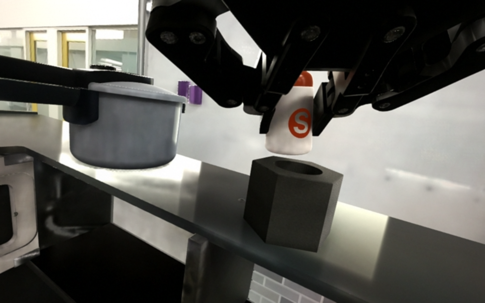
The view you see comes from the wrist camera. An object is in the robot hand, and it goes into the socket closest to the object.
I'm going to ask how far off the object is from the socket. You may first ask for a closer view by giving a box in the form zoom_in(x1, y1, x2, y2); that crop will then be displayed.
zoom_in(230, 80, 350, 200)
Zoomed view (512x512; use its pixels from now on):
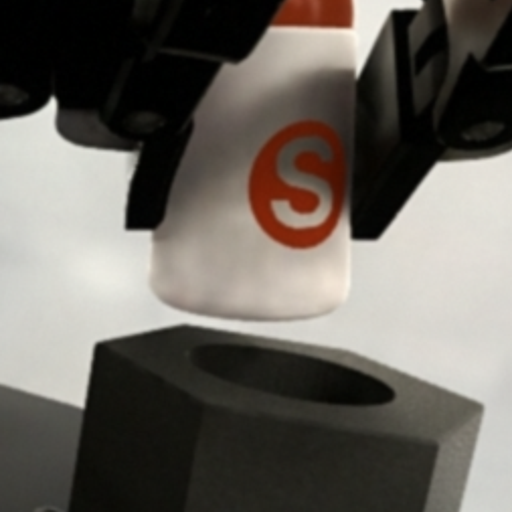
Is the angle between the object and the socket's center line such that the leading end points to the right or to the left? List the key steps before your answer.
Leading end at (245, 300)
30 mm back along its center line: (256, 129)
If it were straight, that would be at (277, 130)
The difference has a component of 20.6 px to the left
At about 5.98 px/mm, that's 20.6 / 5.98 = 3.4 mm
Its top leans asin(3.4 / 30) = 7° that way, so its leading end points to the right
Answer: right
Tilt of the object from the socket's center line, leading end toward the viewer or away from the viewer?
away
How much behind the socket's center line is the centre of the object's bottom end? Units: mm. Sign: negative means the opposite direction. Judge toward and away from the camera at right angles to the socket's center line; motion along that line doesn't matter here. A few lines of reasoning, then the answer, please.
Leading end at (245, 300), socket at (288, 372)
Gap along the axis ≈ 10.7 mm
Pushed straight in, it lands at (234, 359)
Its miss has a component of 2.2 px away from the viewer
Scale that way ≈ 1.21 px/mm
Offset = 2.2 / 1.21 = 1.8 mm
Answer: 1.8
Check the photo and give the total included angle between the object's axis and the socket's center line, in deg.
8°
